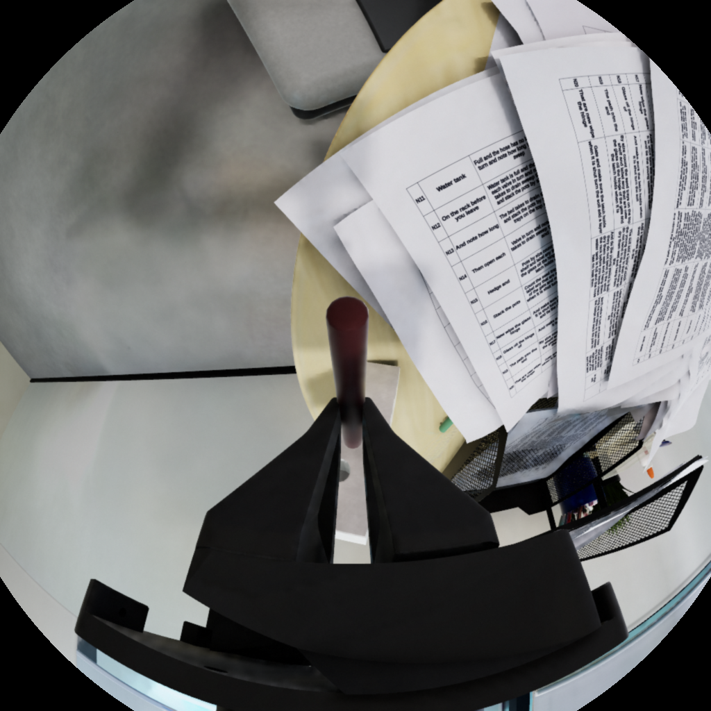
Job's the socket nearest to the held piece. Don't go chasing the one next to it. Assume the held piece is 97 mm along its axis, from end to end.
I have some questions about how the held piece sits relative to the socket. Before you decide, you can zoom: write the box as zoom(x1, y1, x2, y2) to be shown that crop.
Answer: zoom(280, 380, 430, 530)
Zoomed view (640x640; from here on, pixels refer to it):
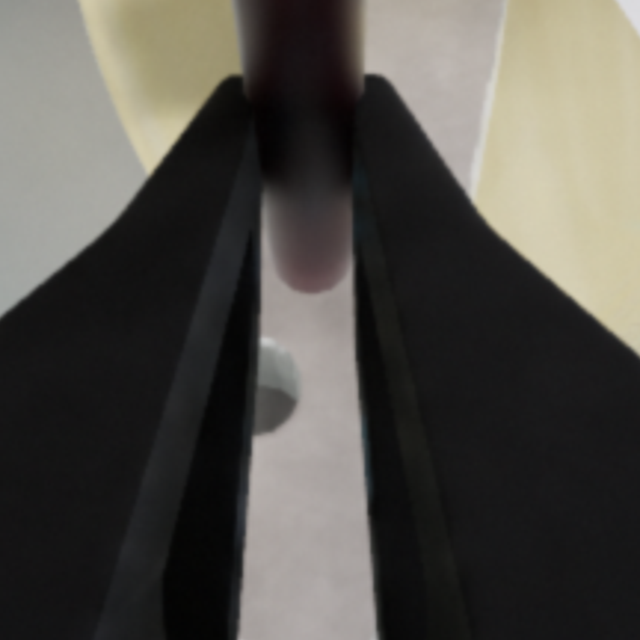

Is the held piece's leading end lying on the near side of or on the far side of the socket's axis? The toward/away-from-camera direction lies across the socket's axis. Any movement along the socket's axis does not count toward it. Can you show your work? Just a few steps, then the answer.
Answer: Leading end at (312, 252), socket at (251, 385)
Gap along the axis ≈ 16.4 mm
Pushed straight in, it lands at (317, 307)
Its miss has a component of 67.8 px to the far side
Scale that way ≈ 6.78 px/mm
Offset = 67.8 / 6.78 = 10.0 mm
So: far side

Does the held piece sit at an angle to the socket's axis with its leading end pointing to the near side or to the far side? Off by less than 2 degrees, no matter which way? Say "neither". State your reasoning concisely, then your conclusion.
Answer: If it were straight, the held piece would be seen about 27° from end-on
It's seen about 18° from end-on
Its rear end leans 27 - 18 = 9° to the near side, so its leading end points to the far side
So: far side

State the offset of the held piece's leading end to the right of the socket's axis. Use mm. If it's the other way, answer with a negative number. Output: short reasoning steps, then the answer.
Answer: Leading end at (312, 252), socket at (251, 385)
Gap along the axis ≈ 16.4 mm
Pushed straight in, it lands at (317, 307)
Its miss has a component of 76.9 px right
Scale that way ≈ 7.53 px/mm
Offset = 76.9 / 7.53 = 10.2 mm
So: 10.2

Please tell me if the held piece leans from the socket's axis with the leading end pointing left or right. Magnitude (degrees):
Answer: 0 degrees

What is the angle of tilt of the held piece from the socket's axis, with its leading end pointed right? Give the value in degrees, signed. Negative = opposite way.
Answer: 0
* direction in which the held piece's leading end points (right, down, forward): [0.01, 0.57, 0.82]
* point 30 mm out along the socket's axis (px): (228, 288)
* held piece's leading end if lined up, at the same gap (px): (240, 336)
